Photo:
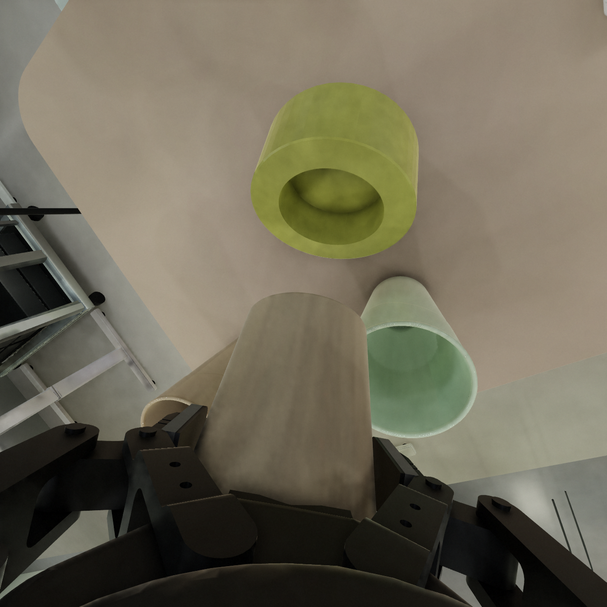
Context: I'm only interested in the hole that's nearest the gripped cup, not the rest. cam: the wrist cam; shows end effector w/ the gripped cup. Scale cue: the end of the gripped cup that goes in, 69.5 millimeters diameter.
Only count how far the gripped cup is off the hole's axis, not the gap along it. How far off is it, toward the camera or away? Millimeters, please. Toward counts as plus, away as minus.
+12.6 mm
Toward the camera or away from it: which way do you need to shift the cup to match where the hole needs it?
Away
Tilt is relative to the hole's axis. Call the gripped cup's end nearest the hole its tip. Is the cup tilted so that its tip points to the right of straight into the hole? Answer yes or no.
no
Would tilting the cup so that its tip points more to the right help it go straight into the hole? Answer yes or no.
yes
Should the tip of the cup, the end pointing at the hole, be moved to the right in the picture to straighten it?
Yes
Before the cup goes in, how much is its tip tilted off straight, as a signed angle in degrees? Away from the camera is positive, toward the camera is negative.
+10°
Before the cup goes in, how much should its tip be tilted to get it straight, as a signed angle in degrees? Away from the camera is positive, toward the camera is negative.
-10°
